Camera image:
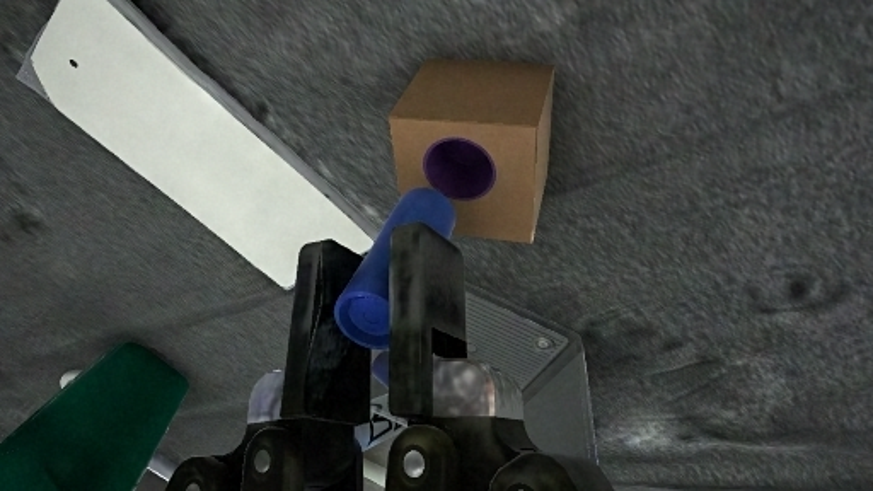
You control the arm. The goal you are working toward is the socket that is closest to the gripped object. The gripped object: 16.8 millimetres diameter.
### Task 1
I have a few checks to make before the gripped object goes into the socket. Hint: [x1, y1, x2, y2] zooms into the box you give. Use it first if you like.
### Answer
[250, 90, 600, 440]
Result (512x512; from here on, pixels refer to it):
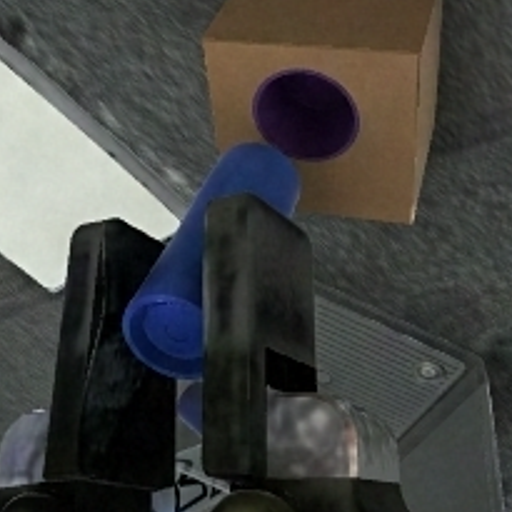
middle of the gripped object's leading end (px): [257, 181]
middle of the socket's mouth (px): [305, 117]
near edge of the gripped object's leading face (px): [272, 147]
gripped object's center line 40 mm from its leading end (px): [184, 318]
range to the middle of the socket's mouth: 15.6 cm
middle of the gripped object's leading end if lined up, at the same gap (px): [286, 160]
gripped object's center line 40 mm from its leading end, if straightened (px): [184, 343]
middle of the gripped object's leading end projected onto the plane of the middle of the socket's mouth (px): [277, 138]
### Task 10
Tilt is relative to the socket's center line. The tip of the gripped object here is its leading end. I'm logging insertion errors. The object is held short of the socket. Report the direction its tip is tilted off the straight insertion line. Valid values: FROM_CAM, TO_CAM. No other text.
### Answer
FROM_CAM
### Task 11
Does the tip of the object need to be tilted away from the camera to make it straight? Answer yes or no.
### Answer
no
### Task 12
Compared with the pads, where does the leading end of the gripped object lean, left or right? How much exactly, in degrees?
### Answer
left, 0.9°
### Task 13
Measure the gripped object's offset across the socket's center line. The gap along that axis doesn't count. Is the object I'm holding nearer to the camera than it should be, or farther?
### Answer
It's farther than it should be.
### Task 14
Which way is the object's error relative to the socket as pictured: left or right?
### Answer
Left
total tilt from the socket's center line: 7.8°
